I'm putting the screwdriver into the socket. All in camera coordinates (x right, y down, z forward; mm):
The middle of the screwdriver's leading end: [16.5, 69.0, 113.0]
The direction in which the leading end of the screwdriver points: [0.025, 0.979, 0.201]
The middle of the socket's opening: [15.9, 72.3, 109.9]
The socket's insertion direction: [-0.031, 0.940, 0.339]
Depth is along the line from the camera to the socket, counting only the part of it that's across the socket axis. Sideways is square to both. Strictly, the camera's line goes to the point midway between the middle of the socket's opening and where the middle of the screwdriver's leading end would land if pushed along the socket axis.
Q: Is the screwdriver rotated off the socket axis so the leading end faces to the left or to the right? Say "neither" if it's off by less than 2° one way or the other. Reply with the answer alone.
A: right

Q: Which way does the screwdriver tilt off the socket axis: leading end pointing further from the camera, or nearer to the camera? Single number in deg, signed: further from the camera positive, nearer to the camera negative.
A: -7

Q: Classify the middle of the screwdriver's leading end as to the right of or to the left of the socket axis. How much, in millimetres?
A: 0.5 mm left

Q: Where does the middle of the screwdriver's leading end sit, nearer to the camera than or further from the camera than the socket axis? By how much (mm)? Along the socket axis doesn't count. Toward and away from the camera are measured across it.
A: 4.1 mm further
